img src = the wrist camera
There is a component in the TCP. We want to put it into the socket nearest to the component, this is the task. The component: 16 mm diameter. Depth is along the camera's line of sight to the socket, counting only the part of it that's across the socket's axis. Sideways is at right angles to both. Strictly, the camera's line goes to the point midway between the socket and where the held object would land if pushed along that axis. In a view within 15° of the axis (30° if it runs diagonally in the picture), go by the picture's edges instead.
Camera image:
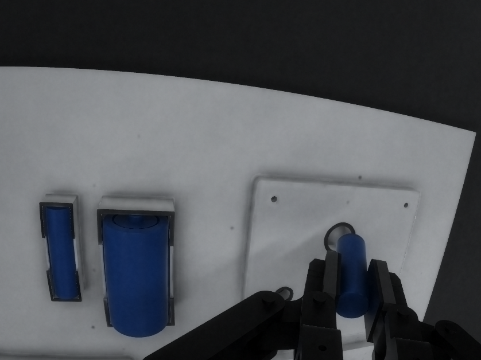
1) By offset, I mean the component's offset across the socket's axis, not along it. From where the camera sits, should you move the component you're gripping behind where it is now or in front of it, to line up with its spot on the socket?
Behind
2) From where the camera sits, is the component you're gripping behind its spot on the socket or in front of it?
In front
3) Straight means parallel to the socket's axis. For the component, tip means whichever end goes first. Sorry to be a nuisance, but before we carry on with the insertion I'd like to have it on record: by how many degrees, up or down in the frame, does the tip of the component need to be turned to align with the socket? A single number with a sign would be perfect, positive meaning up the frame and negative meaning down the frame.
-24°
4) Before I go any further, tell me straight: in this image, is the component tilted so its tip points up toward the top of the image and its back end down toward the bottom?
Yes
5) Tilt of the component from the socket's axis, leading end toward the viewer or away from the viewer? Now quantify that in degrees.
16 deg away
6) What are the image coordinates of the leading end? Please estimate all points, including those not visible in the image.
(350,245)
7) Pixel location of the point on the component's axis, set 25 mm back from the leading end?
(351,272)
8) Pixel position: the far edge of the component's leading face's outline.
(359,255)
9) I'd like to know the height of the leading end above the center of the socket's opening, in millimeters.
23.3
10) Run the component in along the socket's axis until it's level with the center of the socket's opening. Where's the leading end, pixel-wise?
(332,229)
